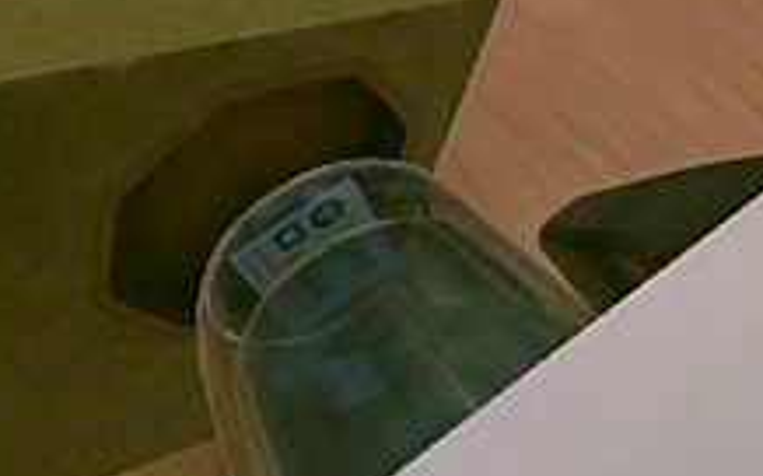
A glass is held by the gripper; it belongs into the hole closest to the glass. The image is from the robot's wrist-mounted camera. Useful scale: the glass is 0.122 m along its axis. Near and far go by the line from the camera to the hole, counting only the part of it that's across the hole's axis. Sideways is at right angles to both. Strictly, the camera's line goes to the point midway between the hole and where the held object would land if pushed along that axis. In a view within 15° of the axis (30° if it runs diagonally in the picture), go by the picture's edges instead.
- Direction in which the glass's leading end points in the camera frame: [-0.44, -0.64, 0.62]
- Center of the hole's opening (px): (263, 210)

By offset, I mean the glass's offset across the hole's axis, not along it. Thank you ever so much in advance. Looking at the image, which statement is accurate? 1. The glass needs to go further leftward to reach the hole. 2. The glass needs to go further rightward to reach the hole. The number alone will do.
1

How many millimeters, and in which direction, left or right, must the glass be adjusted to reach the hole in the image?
3 mm, left
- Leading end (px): (315, 256)
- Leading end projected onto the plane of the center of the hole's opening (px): (304, 239)

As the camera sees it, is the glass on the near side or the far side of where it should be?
the far side

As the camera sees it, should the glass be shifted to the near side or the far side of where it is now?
the near side

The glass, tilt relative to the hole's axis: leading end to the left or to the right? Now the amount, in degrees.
1 deg right
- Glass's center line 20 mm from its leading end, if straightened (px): (372, 337)

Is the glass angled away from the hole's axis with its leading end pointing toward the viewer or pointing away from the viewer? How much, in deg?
5 deg away

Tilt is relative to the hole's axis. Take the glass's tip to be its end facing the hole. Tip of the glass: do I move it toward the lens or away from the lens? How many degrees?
Toward the lens, 5°
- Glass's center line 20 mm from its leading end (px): (367, 334)
